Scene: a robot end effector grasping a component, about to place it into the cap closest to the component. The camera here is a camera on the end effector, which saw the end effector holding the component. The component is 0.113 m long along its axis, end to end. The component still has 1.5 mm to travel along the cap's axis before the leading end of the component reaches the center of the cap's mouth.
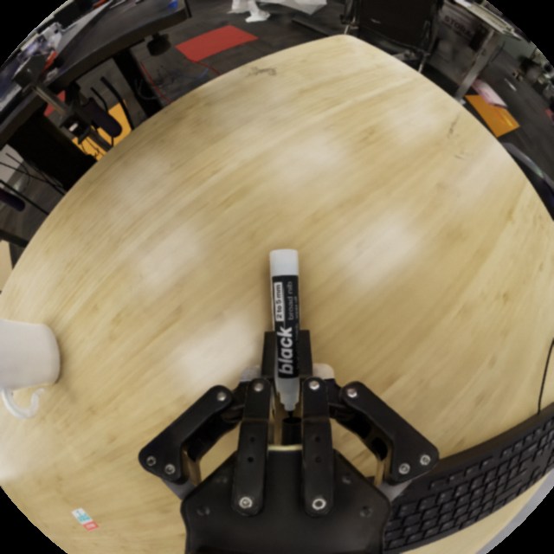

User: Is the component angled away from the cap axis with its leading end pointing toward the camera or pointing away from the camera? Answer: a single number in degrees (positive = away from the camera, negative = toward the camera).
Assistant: 5
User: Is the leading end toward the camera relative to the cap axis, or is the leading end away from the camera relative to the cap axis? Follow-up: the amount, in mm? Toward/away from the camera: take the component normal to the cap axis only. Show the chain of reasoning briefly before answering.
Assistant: Leading end at (290, 417), cap at (292, 420)
Gap along the axis ≈ 1.5 mm
Pushed straight in, it lands at (290, 419)
Its miss has a component of 0.9 px away from the camera
Scale that way ≈ 0.55 px/mm
Offset = 0.9 / 0.55 = 1.6 mm
Answer: Away, 1.6 mm
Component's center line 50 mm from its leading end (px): (287, 348)
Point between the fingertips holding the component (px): (287, 341)
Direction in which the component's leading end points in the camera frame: [0.04, 0.99, -0.11]
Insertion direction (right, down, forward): [0.03, 0.98, -0.19]
